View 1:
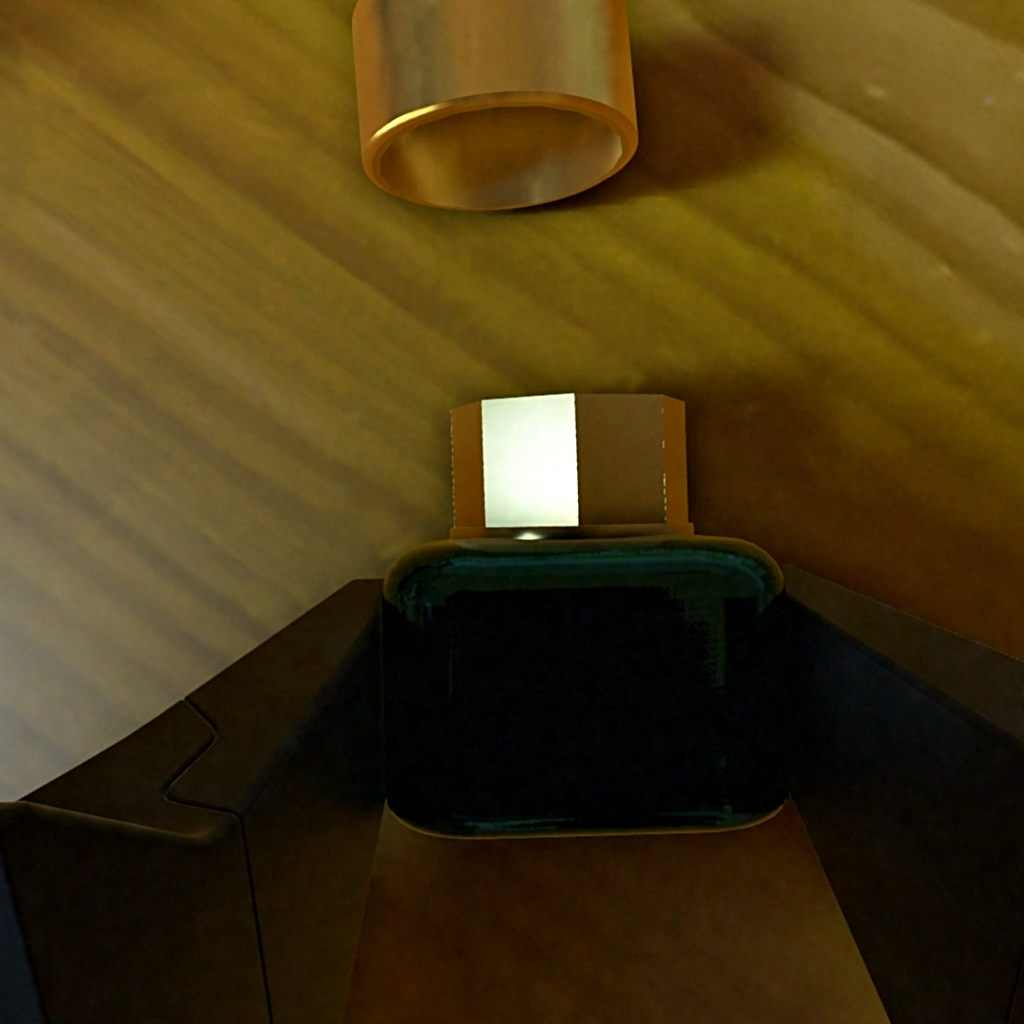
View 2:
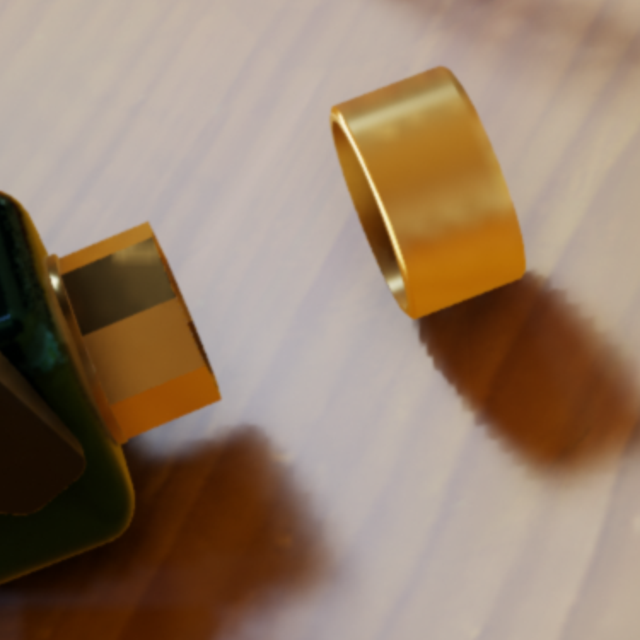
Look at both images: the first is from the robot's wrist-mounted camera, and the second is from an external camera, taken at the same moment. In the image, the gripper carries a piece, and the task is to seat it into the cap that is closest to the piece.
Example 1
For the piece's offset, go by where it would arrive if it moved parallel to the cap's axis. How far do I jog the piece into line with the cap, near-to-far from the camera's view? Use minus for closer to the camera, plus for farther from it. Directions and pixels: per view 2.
+4.1 mm
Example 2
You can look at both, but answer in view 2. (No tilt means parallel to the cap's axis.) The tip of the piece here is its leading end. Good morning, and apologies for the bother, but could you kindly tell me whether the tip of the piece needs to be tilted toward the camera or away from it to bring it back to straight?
Away
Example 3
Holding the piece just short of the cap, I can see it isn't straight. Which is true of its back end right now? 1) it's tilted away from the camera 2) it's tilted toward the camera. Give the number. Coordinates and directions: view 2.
1
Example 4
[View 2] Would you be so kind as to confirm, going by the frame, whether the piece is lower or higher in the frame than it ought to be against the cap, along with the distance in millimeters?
Lower, 3.1 mm
